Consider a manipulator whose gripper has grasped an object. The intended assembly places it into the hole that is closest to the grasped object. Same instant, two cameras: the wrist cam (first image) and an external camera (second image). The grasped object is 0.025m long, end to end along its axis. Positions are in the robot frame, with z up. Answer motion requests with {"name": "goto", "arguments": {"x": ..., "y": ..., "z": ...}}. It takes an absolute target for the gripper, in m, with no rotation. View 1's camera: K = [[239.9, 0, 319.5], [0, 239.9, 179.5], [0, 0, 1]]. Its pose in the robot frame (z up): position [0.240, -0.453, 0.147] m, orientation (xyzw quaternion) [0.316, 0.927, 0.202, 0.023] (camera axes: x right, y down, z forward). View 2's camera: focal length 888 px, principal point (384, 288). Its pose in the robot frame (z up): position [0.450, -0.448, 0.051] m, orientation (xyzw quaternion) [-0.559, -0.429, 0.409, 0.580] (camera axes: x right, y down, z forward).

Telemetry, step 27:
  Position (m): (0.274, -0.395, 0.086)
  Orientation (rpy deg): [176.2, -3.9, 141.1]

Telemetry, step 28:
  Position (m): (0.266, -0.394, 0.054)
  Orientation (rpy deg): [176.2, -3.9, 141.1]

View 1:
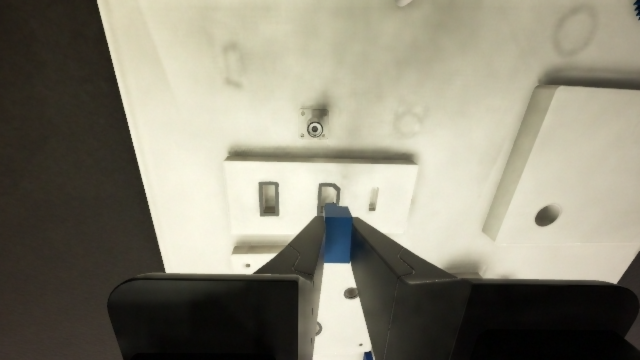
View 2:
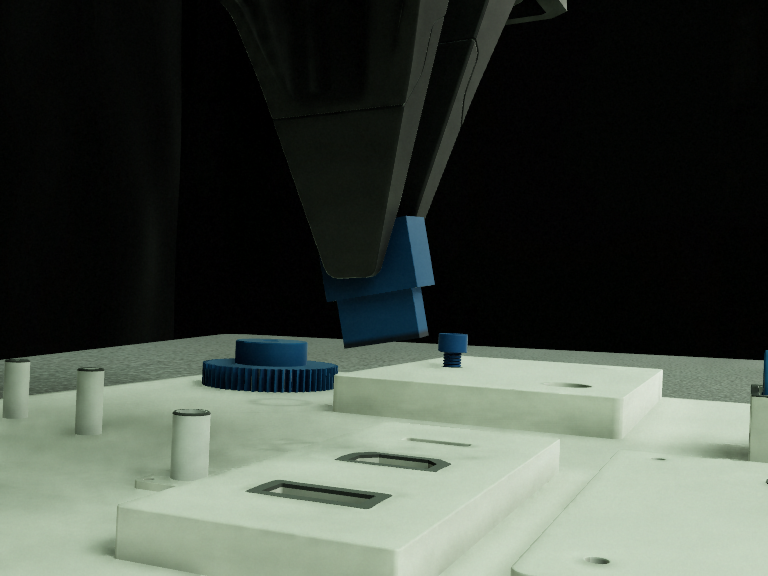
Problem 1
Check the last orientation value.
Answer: [176.2, -3.9, 141.1]
